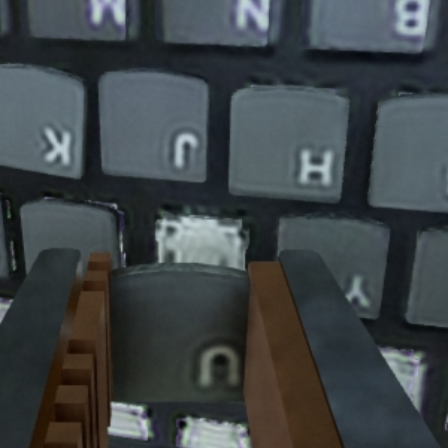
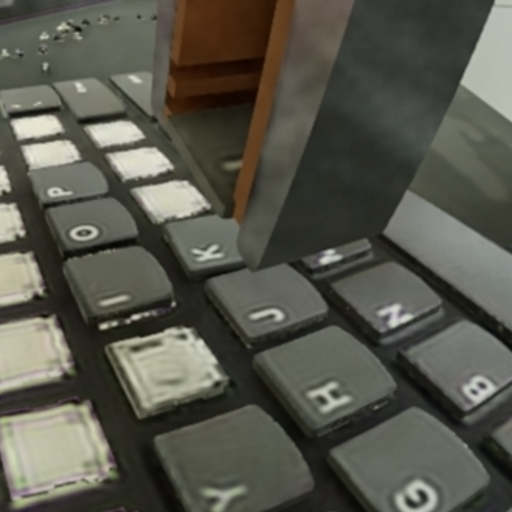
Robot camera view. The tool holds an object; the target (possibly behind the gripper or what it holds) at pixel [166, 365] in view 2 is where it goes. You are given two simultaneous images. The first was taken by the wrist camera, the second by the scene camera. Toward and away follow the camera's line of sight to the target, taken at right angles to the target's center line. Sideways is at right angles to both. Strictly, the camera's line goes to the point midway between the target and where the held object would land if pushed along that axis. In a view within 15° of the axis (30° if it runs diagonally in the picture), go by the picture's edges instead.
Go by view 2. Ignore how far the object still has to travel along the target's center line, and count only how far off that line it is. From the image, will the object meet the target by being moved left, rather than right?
Yes
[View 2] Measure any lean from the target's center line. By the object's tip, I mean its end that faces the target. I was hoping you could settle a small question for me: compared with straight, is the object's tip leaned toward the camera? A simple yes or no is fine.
No
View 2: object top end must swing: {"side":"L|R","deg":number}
{"side":"L","deg":6}
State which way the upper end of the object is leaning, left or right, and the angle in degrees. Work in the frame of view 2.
Right, 6 degrees
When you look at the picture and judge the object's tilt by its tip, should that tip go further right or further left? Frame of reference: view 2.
The tip should go further right.
